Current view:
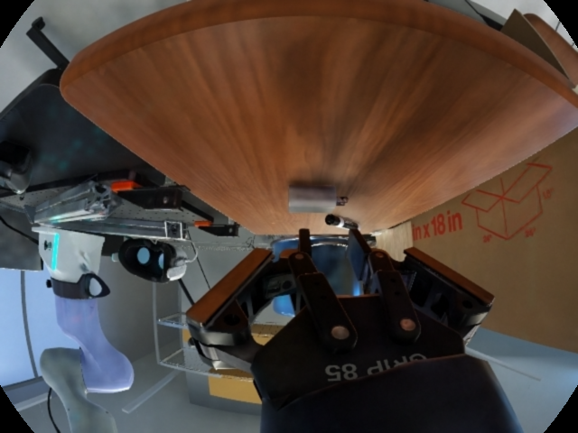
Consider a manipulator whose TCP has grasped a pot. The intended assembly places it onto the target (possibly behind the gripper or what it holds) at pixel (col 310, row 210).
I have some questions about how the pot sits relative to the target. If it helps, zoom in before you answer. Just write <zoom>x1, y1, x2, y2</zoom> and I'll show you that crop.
<zoom>240, 150, 410, 320</zoom>
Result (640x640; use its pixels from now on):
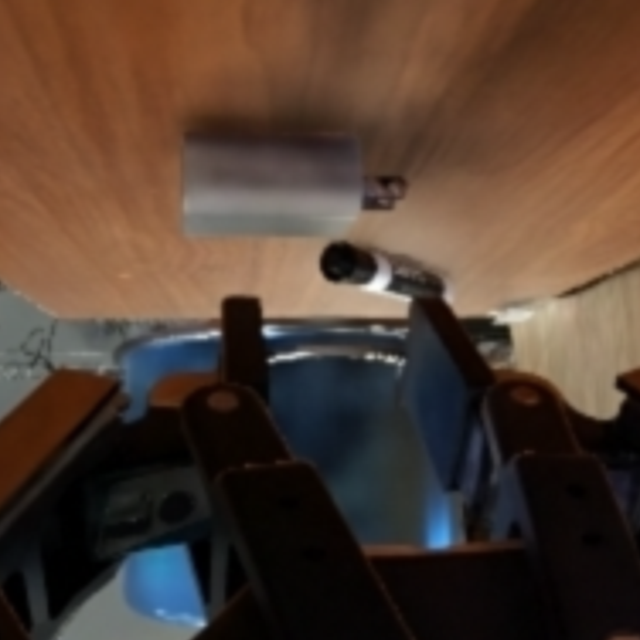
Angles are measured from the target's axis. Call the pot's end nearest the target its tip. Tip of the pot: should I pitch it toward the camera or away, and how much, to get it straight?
Toward, 5°
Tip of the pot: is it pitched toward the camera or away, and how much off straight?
Away, 5°
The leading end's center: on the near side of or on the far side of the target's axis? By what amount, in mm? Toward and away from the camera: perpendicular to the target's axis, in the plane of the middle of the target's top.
Can't tell exactly from this view: somewhere between 8.0 mm to the near side and 9.0 mm to the far side. I'd look again from closer, or from another side.
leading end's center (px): (293, 353)
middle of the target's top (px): (266, 227)
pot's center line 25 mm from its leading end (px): (294, 445)
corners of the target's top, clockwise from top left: (180, 213), (362, 215), (341, 239), (179, 238)
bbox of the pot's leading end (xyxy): [112, 314, 474, 378]
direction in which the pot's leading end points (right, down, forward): [0.00, -0.96, 0.28]
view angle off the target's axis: 77 degrees
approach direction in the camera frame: [0.01, -0.98, 0.20]
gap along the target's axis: 34.9 mm
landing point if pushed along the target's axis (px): (291, 227)
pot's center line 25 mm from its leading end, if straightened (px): (293, 445)
